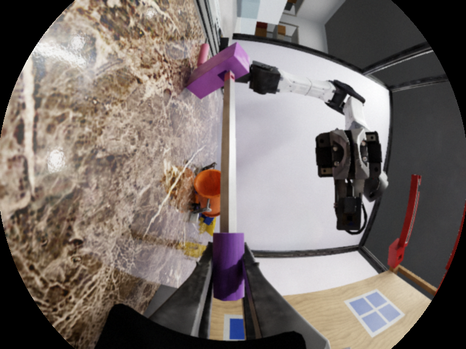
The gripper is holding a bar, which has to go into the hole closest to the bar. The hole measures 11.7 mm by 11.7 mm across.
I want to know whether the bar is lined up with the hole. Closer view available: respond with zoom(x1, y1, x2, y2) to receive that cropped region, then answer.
zoom(170, 10, 270, 110)
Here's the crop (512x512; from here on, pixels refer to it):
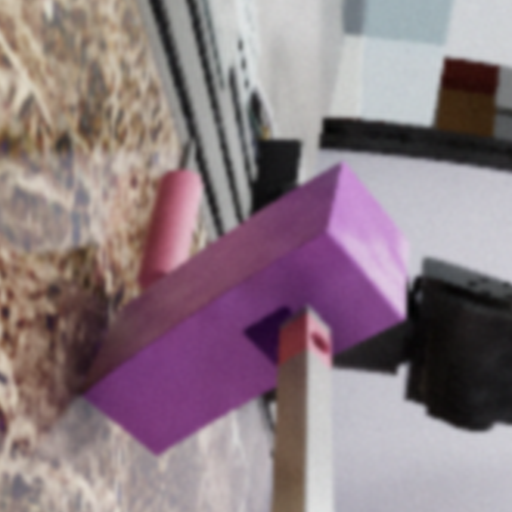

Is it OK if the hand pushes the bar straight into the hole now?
Not yet. Tilt the bar's rear end 5° to the left, pivoting on its leading end. Twist it 2° clockwise, as seen from its rear end. Move the bar 3.7 mm to the left and 8.9 mm away from the viewer. Then guide it straight in.
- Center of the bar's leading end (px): (305, 312)
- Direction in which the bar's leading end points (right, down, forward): [0.00, -0.93, 0.36]
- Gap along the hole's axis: 2.2 mm
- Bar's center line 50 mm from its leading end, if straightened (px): (271, 478)
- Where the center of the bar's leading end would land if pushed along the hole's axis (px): (306, 306)
